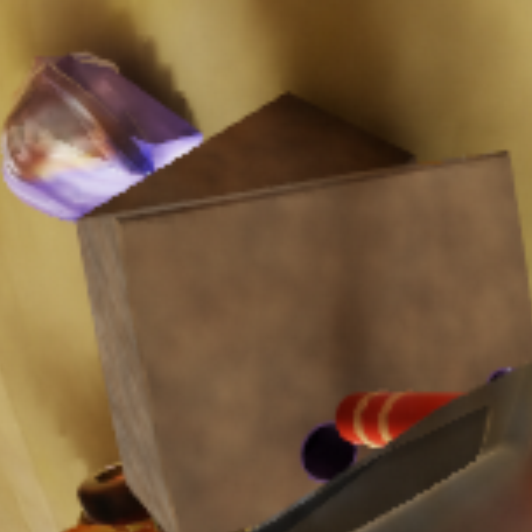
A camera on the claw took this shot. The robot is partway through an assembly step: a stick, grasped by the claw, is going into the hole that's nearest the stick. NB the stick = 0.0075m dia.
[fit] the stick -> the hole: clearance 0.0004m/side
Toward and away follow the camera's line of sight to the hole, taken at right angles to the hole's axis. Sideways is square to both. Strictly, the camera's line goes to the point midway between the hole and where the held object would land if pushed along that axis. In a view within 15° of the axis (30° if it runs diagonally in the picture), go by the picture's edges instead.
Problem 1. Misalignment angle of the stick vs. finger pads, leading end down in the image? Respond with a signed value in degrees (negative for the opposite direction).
-0.2

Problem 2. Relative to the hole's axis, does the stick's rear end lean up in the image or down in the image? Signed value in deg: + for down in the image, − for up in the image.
-8.6

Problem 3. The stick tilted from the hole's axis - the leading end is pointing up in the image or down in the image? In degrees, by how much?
8.6° down
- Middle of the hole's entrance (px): (329, 452)
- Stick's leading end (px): (353, 417)
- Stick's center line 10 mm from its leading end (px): (389, 419)
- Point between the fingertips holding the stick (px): (511, 429)
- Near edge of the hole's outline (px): (305, 441)
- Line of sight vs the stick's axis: 27.9°
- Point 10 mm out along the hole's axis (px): (361, 469)
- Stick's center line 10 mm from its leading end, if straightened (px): (388, 431)
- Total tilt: 9.2°
